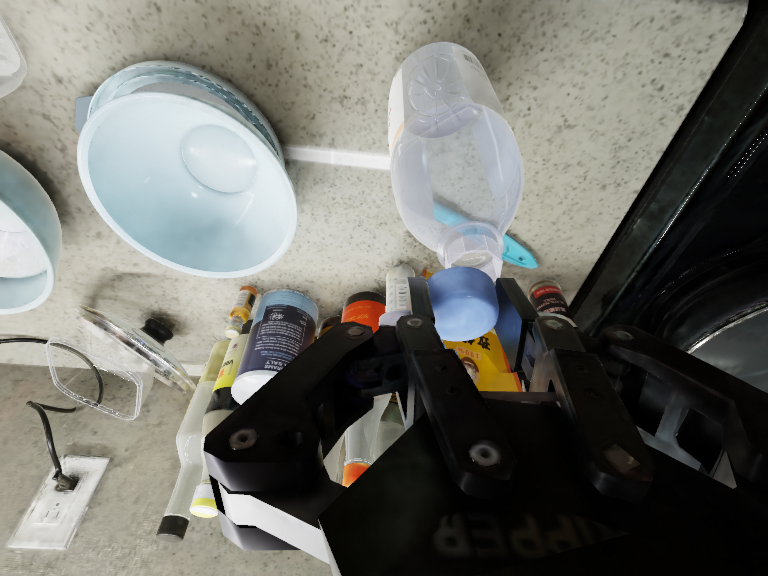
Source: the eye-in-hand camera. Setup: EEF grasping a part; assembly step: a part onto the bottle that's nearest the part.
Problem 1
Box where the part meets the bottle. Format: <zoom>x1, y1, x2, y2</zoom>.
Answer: <zoom>360, 160, 540, 340</zoom>
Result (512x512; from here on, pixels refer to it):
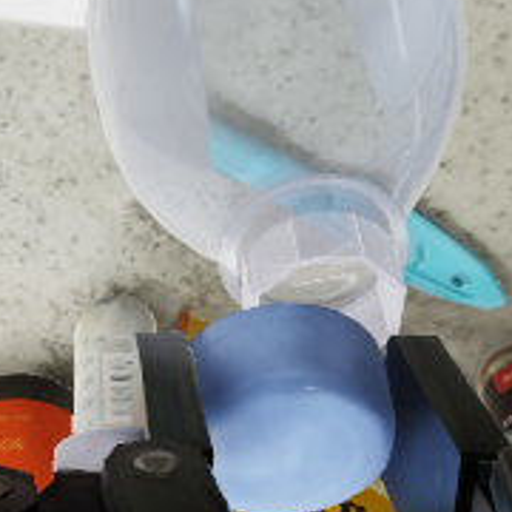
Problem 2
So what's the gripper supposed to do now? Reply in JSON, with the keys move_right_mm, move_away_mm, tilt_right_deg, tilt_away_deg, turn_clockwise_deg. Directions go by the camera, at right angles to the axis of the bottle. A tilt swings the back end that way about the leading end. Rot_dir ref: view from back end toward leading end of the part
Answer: {"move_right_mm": 9.3, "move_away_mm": 5.7, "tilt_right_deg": 0, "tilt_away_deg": -2, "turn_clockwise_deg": 0}
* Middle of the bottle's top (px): (325, 315)
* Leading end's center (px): (275, 378)
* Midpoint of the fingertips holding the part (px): (279, 390)
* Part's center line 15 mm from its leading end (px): (288, 455)
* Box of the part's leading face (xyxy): [170, 301, 383, 447]
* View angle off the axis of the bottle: 43 degrees
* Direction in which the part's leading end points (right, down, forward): [0.01, -0.72, 0.70]
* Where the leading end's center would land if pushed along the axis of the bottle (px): (263, 301)
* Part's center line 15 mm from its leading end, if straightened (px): (287, 453)
